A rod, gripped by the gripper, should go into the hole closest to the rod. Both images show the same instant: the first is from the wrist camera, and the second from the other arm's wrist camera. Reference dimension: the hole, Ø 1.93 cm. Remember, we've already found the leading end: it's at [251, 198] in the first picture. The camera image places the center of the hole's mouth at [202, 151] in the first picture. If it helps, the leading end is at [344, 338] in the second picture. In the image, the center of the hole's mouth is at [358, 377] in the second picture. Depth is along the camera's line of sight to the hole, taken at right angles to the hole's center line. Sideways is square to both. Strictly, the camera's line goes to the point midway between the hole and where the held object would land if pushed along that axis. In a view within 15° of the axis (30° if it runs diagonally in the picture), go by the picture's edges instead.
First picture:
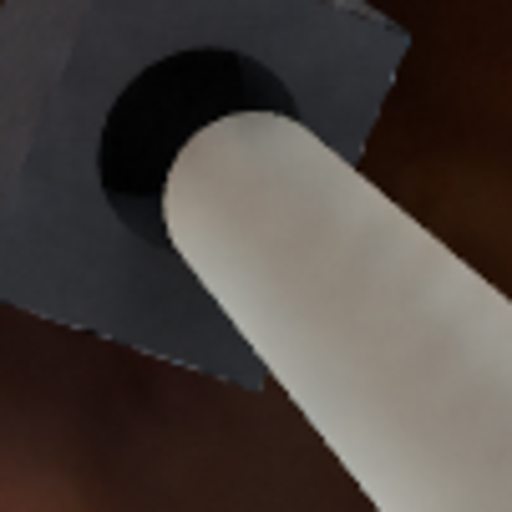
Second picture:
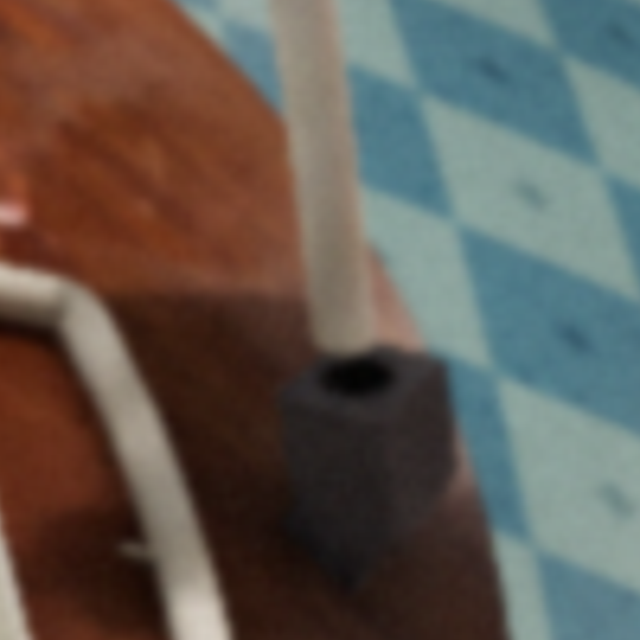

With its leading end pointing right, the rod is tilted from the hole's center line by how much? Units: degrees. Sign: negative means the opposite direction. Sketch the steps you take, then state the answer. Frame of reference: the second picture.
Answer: Leading end at [344, 338]
50 mm back along its center line: [324, 161]
If it were straight, that would be at [310, 155]
The difference has a component of 12.7 px right
At about 4.14 px/mm, that's 12.7 / 4.14 = 3.1 mm
Its back end leans asin(3.1 / 50) = 4° that way, so its leading end points left
Answer: -4
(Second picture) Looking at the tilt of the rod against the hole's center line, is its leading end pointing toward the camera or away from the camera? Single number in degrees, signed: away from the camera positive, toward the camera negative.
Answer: 4
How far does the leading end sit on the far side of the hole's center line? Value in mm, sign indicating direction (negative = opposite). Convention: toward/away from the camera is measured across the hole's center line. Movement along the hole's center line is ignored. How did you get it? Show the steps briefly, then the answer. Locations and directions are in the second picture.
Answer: The second picture: leading end at [344, 338], hole at [358, 377]
The first picture: leading end at [251, 198], hole at [202, 151]
Let g be the gap along the axis, d the offset away from the second picture's camera, and s the offset to the right in the second picture
s ≈ -1.8 mm
In the second picture it looks 9.9 mm out along the axis: 0.87 g + 0.49 d = 9.9
In the first picture it looks 6.1 mm out along the axis: 0.3 g + 0.78 d - 0.54 s = 6.1
Solving: g = 9.8 mm, d = 2.8 mm
Answer: 2.8
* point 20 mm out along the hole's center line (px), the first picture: [252, 199]
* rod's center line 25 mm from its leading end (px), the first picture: [298, 248]
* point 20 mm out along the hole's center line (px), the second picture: [346, 306]
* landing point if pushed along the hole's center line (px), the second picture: [350, 372]
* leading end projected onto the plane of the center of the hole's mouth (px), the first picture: [226, 174]
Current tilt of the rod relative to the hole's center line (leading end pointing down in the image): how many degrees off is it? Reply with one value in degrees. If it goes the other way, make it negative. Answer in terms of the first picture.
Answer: 4
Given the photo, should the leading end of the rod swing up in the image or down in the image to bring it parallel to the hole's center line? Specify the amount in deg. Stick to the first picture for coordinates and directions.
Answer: up, 4°
